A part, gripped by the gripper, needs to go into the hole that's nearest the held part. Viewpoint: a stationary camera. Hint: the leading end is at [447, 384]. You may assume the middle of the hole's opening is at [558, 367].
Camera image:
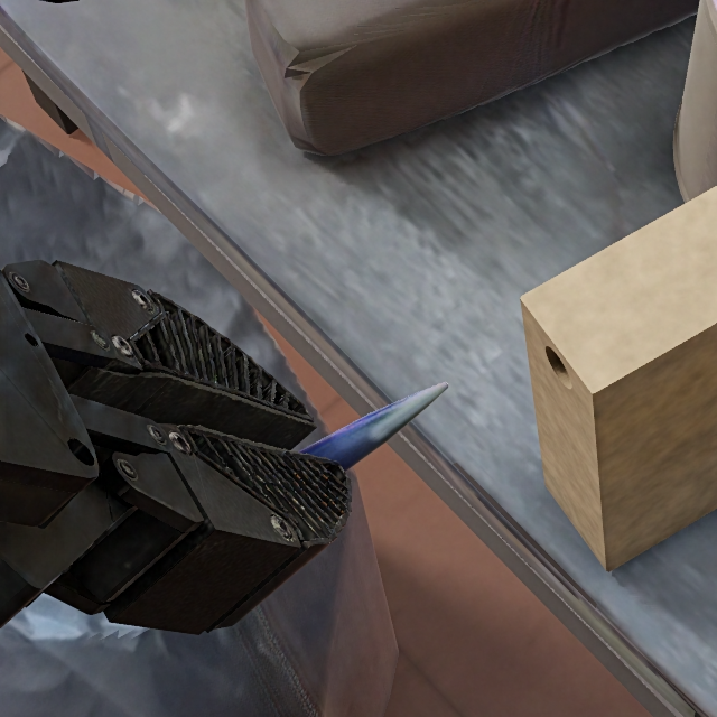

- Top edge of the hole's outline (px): [546, 346]
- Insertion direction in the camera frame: [0.86, -0.48, 0.15]
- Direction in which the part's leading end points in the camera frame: [0.85, -0.53, 0.06]
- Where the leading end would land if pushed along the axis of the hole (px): [533, 335]

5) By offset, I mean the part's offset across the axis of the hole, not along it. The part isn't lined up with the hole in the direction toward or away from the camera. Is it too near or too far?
Too far

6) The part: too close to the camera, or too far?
Too far

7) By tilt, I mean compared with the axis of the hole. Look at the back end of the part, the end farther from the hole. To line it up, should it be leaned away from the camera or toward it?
Toward it

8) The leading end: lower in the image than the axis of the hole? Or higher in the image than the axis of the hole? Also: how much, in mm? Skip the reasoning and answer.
9 mm higher

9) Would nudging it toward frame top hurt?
Yes
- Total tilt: 5 degrees
